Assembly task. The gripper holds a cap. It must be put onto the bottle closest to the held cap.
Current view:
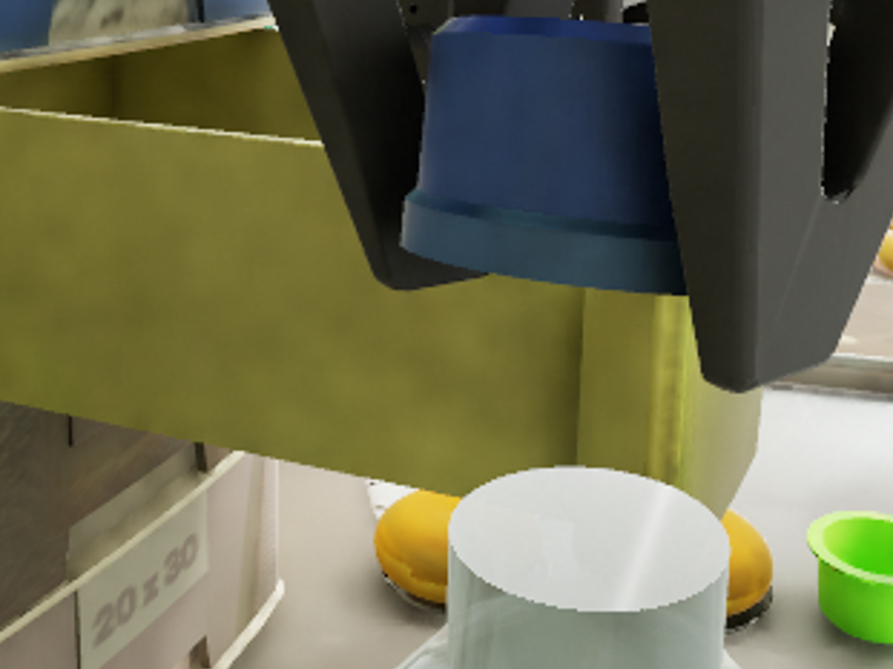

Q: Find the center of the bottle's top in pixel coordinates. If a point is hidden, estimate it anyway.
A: (587, 531)
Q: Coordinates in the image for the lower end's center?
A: (599, 261)
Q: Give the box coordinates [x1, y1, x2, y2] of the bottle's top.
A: [448, 467, 729, 612]
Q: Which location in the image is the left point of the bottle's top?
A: (448, 520)
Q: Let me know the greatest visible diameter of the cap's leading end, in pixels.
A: 405
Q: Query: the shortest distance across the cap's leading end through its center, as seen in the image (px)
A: 48
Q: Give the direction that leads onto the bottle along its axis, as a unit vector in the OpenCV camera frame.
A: [-0.02, 0.98, 0.20]
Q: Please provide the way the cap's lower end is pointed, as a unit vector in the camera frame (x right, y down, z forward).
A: [-0.10, 0.99, 0.03]
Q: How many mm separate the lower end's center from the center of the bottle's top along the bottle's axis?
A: 26 mm
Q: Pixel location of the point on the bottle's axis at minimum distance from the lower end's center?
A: (599, 260)
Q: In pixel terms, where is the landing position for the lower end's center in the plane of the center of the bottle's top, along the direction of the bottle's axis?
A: (586, 532)
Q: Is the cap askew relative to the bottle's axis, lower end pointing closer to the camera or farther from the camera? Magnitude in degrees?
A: 10° closer
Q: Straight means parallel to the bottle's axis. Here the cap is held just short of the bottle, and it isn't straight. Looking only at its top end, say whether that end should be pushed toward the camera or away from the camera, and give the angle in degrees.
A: Toward the camera, 10°
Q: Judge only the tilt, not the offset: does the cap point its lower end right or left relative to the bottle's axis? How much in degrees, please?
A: 3° left
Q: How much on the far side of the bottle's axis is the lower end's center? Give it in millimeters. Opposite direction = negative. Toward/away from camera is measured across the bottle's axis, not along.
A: 0
